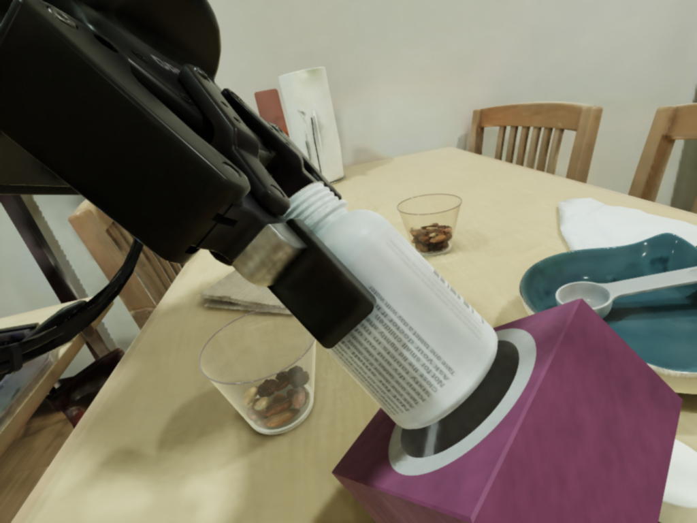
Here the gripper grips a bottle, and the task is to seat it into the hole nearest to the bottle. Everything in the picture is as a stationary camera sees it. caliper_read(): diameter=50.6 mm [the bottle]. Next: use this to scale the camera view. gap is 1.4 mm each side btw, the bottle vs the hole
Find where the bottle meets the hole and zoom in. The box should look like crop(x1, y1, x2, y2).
crop(180, 90, 590, 500)
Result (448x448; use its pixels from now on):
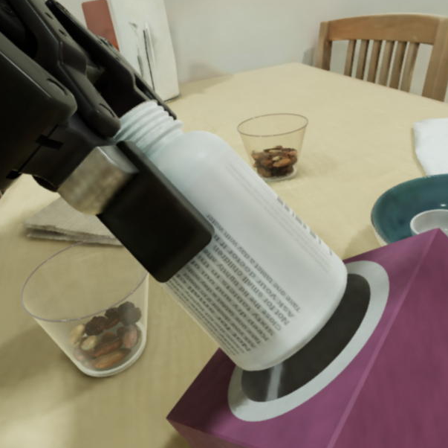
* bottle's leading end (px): (292, 315)
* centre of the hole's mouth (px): (301, 331)
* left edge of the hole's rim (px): (242, 389)
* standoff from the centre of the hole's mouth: 2.8 mm
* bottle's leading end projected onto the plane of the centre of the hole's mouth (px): (298, 321)

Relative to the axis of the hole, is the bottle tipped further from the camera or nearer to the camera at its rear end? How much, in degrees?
nearer, 1°

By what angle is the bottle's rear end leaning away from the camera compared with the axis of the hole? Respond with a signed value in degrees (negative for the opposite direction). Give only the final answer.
-1

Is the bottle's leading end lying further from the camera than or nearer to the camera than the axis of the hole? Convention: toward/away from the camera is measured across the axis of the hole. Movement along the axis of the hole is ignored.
further

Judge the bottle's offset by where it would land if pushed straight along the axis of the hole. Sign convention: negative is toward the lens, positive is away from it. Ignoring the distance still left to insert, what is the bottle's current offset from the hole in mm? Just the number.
8.0

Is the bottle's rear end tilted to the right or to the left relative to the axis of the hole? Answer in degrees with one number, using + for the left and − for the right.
1
